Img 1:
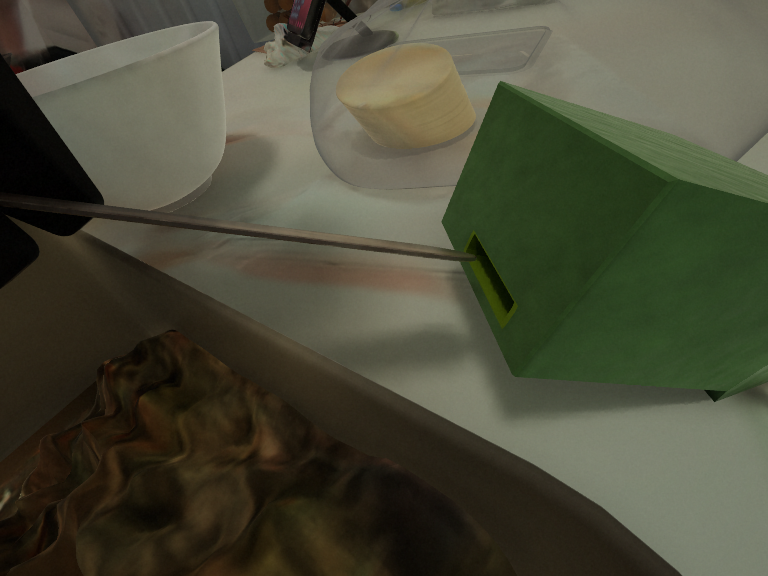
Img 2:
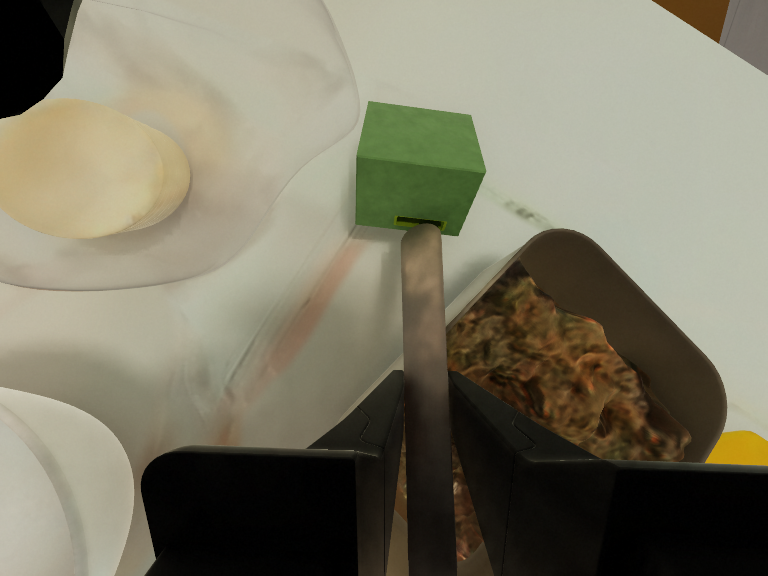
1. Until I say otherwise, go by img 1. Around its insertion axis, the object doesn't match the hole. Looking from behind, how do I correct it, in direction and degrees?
Clockwise by 28°
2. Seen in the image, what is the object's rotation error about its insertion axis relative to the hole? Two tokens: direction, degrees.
anticlockwise 28
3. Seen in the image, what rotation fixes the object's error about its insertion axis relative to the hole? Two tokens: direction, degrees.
clockwise 28
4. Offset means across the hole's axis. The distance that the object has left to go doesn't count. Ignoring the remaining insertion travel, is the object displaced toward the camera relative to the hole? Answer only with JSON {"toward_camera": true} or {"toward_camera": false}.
{"toward_camera": true}
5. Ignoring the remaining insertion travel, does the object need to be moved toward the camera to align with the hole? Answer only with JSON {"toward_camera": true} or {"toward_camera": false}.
{"toward_camera": false}
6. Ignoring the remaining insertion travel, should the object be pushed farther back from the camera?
Yes.
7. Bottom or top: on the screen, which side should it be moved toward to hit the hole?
bottom
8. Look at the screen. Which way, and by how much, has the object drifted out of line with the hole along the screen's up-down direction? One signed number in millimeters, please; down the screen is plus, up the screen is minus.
-3.5 mm
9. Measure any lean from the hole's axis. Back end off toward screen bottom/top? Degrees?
Toward screen bottom, 2°
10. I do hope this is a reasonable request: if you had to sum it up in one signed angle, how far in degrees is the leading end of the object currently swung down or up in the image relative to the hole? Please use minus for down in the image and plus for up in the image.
+2°
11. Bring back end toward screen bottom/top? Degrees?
Toward screen top, 2°
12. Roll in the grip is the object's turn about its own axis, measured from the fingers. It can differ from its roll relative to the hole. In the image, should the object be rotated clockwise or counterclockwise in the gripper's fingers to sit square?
clockwise
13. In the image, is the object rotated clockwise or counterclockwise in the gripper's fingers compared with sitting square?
counterclockwise
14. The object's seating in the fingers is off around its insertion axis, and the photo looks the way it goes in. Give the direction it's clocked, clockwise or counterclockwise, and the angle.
counterclockwise, 20°
